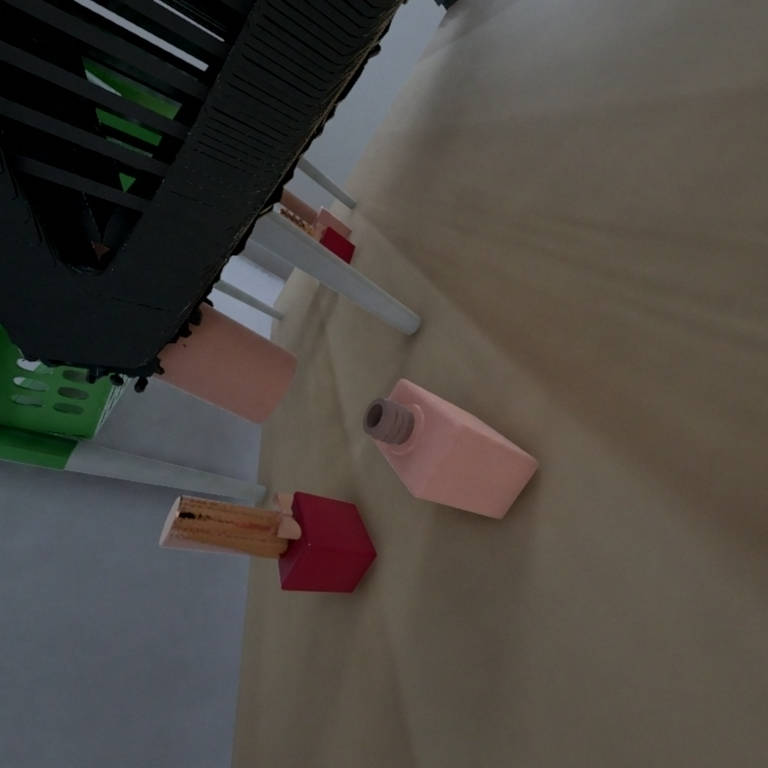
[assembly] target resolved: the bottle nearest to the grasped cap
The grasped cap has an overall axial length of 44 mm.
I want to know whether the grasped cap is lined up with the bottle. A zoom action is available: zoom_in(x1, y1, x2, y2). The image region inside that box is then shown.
zoom_in(130, 220, 460, 550)
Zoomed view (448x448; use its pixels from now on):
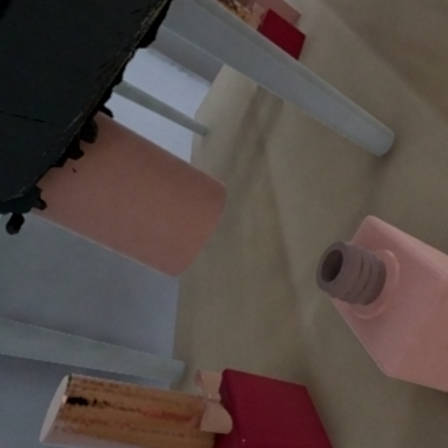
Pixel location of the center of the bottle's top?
(331, 265)
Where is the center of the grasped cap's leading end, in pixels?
(195, 228)
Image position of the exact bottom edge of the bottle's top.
(321, 291)
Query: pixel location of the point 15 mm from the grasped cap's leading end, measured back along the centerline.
(102, 180)
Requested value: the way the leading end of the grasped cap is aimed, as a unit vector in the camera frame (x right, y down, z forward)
[0.71, 0.47, 0.52]
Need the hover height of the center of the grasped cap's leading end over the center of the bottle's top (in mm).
26 mm
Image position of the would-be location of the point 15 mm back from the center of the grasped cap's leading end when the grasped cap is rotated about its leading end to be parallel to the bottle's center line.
(96, 189)
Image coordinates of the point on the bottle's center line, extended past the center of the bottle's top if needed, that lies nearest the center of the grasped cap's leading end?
(205, 212)
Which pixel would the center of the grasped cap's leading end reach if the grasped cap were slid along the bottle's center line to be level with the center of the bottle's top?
(322, 278)
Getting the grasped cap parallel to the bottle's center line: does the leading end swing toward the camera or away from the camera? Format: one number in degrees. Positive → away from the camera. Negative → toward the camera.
-1
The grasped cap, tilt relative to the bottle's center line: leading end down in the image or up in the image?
down
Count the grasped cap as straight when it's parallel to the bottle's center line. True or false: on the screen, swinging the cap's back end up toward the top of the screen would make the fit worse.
True
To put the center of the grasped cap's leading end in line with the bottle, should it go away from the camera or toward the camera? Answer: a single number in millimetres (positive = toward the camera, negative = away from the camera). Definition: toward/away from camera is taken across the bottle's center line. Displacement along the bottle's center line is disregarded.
1
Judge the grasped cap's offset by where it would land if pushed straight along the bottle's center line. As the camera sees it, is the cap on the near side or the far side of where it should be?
the far side
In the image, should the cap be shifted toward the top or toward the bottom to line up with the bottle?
Toward the top
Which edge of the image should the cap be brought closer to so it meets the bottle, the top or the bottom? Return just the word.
top
